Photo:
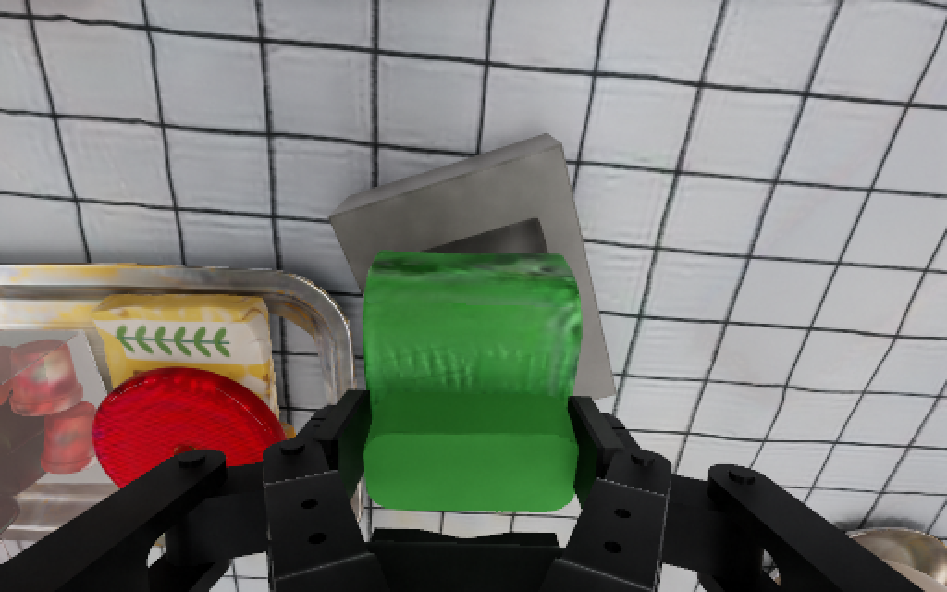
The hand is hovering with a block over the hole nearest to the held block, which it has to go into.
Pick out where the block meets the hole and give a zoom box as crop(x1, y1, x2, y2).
crop(200, 60, 670, 530)
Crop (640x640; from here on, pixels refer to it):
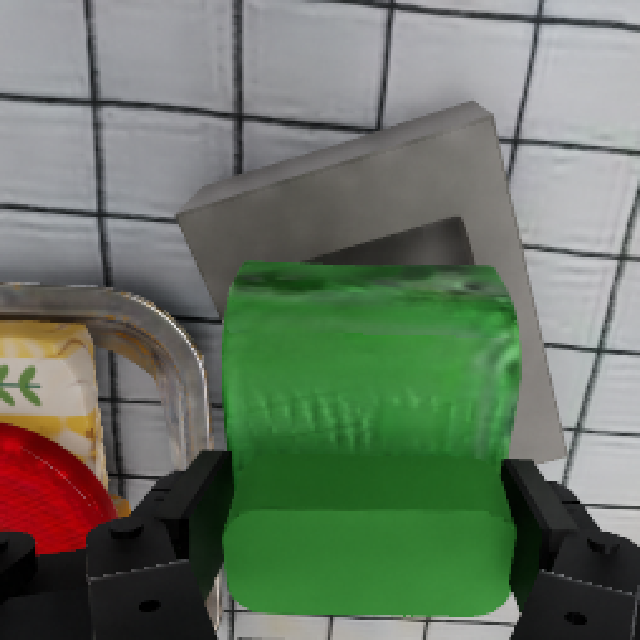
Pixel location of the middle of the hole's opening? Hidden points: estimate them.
(385, 339)
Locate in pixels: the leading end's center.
(366, 372)
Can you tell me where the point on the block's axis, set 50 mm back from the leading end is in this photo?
(363, 489)
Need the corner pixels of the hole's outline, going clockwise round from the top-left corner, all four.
(250, 276), (462, 213), (509, 396), (320, 446)
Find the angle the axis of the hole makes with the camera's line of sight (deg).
26°
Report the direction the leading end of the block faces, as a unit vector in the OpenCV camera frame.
[0.00, -0.40, 0.92]
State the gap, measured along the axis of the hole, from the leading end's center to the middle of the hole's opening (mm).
34.9 mm
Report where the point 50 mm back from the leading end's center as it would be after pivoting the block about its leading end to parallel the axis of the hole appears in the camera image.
(366, 492)
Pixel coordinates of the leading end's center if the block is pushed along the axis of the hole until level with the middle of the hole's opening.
(366, 320)
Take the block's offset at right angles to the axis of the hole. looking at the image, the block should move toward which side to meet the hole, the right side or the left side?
the right side
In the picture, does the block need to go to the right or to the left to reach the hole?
It needs to go to the right.
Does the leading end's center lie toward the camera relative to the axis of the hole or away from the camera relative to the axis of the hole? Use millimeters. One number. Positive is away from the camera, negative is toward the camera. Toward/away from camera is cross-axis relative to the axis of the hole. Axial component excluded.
-7.2
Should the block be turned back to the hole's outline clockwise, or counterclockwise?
counterclockwise
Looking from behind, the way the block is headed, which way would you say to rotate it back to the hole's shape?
Counterclockwise.
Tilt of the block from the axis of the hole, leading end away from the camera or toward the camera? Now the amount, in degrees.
Away, 1°
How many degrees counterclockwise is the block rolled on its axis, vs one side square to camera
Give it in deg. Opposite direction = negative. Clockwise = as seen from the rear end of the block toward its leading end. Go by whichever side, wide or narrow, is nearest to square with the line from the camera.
0
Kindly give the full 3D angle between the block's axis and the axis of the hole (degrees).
1°
